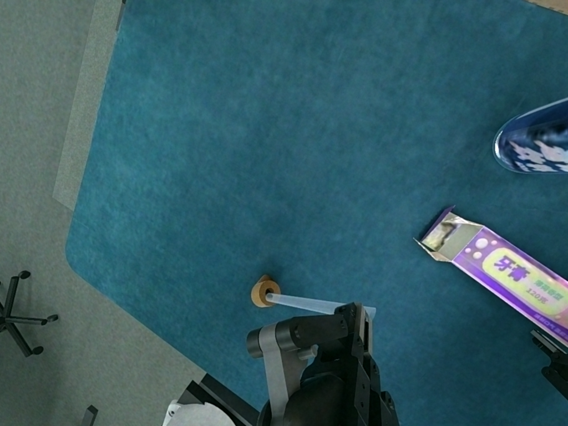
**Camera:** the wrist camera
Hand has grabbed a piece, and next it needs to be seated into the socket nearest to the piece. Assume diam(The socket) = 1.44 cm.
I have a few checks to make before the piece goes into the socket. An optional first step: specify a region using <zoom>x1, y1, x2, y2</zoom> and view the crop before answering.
<zoom>220, 230, 320, 330</zoom>
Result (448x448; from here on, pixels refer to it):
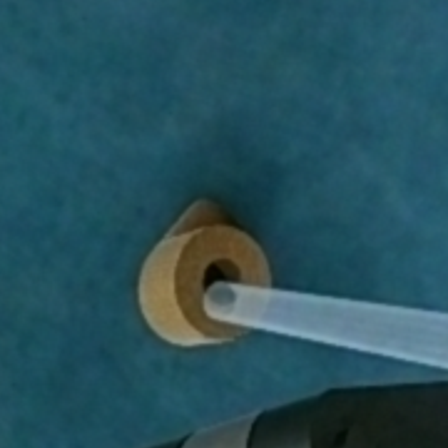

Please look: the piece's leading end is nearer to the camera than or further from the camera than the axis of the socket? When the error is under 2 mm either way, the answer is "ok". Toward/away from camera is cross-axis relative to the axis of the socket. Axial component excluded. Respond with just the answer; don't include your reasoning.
Nearer

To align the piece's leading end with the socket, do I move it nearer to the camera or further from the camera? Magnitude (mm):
7 mm further
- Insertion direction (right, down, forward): [-0.50, 0.36, 0.79]
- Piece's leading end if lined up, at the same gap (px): (237, 278)
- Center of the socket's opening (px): (223, 281)
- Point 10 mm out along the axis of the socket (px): (237, 278)

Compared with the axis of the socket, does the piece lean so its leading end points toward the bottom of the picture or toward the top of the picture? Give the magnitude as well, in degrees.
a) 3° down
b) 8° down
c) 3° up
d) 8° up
d

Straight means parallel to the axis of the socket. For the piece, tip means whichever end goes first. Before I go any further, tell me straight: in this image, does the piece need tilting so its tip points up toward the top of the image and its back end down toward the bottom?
No

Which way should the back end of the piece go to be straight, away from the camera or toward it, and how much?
Away from the camera, 3 degrees.

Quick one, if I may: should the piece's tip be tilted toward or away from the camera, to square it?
Toward
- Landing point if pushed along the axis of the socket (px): (205, 303)
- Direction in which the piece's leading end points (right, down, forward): [-0.47, 0.23, 0.85]
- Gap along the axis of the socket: 10 mm
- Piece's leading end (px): (219, 300)
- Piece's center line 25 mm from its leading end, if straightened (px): (258, 293)
